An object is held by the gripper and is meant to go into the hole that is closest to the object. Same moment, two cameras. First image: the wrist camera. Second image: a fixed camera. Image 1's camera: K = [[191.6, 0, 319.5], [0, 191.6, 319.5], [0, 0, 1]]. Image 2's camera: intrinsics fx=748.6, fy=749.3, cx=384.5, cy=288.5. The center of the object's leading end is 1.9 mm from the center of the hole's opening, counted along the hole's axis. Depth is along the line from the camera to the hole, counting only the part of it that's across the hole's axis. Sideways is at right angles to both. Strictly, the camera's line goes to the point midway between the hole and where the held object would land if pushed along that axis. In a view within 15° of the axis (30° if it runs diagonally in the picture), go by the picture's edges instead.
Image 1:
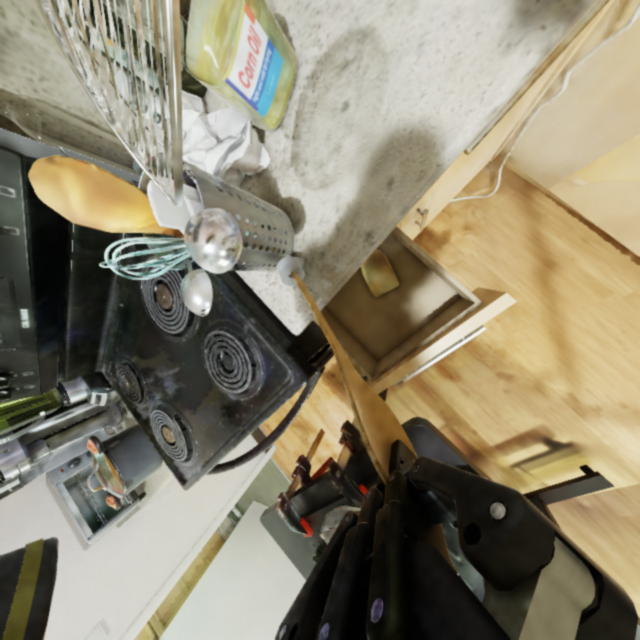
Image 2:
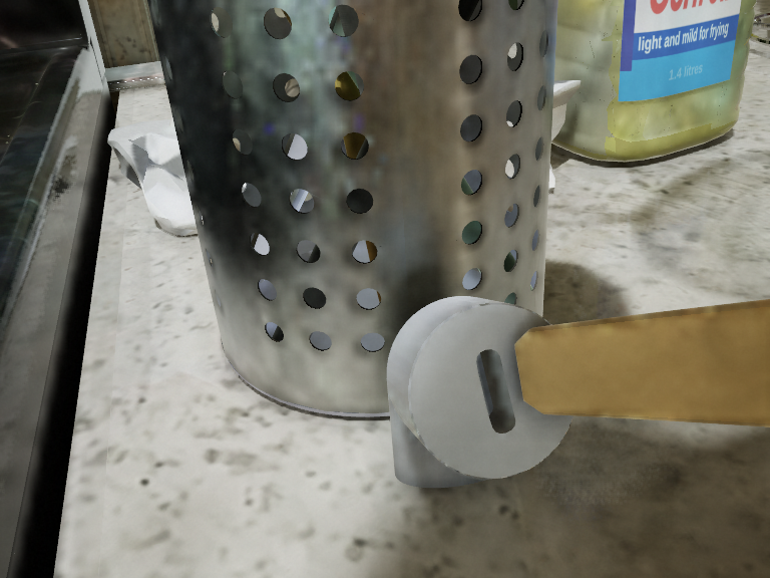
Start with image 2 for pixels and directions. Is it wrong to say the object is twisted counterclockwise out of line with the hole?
Yes
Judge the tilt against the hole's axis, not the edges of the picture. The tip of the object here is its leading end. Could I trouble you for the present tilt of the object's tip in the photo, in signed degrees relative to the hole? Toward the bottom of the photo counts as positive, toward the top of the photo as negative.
+11°
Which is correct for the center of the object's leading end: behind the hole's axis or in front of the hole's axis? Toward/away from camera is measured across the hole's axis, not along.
behind
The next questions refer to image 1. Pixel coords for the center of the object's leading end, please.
(294, 273)
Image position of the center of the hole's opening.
(293, 276)
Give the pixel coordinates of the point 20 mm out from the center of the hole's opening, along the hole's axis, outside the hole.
(297, 284)
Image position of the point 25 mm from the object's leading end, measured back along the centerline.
(298, 281)
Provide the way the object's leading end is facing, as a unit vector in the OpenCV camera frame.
[-0.35, -0.66, 0.67]
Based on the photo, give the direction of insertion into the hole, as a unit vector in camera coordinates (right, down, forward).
[-0.40, -0.76, 0.52]
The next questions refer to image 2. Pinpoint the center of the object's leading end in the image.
(525, 371)
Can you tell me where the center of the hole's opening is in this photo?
(495, 391)
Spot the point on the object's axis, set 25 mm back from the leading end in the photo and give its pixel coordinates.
(578, 368)
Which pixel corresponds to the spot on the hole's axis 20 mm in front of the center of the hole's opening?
(527, 409)
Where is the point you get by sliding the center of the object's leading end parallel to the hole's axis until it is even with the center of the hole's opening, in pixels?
(522, 370)
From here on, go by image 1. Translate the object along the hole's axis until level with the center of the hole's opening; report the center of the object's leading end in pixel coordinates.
(294, 273)
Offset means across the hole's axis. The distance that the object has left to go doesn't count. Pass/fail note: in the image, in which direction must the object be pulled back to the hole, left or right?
Left
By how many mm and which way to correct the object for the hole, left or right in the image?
4.0 mm left
